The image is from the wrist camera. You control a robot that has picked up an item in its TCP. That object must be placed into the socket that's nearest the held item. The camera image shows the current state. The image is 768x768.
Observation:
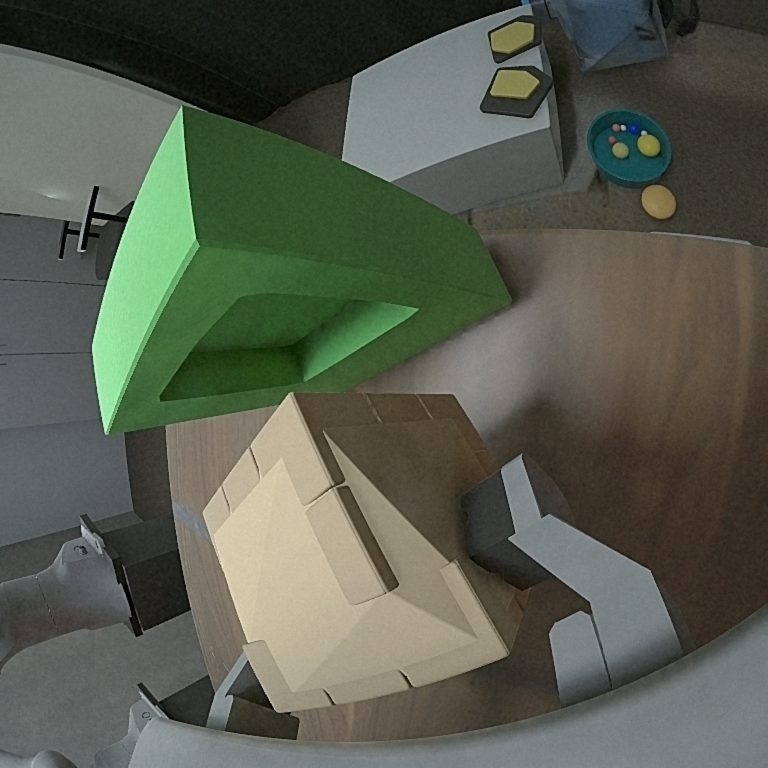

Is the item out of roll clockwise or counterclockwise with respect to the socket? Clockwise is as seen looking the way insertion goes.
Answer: Clockwise
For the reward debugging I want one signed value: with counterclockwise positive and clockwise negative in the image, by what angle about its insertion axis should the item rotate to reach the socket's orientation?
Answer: 2°
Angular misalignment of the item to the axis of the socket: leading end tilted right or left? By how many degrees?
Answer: 5 degrees left
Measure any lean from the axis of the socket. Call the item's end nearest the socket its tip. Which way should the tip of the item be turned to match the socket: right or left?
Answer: Right
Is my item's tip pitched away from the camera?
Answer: Yes.
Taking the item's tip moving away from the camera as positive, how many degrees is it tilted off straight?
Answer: 18°
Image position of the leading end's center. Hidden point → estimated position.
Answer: [326, 454]
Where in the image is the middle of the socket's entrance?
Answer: [284, 354]
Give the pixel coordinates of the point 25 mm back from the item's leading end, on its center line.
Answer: [368, 540]
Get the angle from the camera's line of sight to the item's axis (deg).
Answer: 71
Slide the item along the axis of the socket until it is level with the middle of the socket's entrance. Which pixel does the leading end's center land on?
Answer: [292, 351]
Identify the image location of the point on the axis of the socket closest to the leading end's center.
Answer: [318, 457]
